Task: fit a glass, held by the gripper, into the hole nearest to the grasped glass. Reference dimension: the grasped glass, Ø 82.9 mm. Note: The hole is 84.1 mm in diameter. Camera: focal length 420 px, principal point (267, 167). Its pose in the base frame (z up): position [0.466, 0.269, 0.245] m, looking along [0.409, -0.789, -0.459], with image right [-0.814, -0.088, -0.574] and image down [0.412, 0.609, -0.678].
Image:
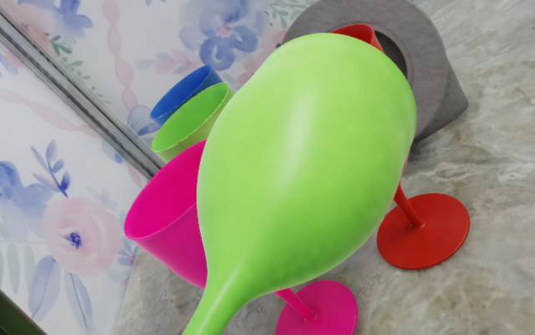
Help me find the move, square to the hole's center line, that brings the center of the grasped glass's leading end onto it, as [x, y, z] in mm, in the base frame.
[4.2, 1.1, -2.9]
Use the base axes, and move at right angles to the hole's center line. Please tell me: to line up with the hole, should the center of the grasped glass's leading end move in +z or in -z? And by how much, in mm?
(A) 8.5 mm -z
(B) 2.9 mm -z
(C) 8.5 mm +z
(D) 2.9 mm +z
B
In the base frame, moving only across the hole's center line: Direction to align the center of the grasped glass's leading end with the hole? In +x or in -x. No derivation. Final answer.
+x
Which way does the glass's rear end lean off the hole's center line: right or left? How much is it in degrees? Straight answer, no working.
left, 6 degrees
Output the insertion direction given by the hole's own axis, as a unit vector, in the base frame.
[0.00, -0.94, -0.35]
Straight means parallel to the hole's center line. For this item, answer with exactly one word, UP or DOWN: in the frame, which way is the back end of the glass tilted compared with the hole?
DOWN
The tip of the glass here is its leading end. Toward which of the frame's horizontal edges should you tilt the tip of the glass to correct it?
Toward the bottom edge
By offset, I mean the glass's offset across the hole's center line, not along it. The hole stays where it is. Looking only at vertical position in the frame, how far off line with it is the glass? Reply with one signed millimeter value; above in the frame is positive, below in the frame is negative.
+4.8 mm
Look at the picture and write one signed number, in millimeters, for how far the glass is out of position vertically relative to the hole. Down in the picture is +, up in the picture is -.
-4.8 mm
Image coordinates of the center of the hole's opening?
(356, 78)
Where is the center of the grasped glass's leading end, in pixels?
(328, 117)
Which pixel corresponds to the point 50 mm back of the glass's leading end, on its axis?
(296, 172)
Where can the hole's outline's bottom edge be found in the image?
(352, 125)
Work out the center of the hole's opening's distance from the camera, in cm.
38.0 cm
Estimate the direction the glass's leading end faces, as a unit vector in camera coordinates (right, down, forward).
[0.37, -0.54, 0.76]
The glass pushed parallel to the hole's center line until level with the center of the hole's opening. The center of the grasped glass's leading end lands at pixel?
(358, 73)
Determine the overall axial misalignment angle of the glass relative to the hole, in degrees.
15 degrees
